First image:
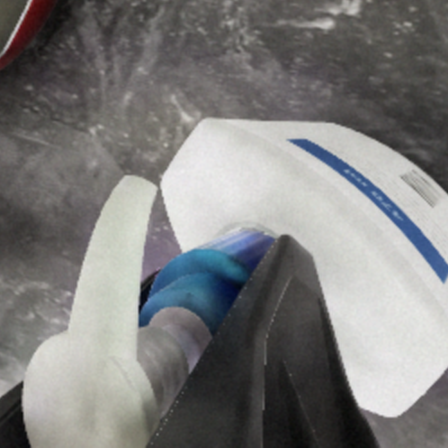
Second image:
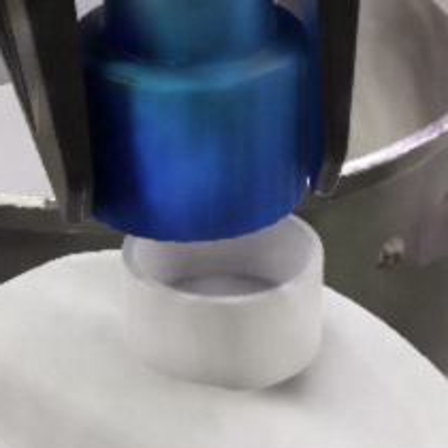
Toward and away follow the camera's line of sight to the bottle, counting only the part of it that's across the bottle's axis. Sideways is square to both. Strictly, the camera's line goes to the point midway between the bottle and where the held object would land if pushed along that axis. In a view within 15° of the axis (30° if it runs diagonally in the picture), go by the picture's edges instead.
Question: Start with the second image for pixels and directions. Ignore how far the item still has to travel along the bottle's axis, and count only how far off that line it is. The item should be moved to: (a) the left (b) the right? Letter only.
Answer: b
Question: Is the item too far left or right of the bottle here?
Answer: left
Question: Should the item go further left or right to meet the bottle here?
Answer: right
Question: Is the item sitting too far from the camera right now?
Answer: Yes
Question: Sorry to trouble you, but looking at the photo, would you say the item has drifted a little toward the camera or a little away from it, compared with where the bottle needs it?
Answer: away
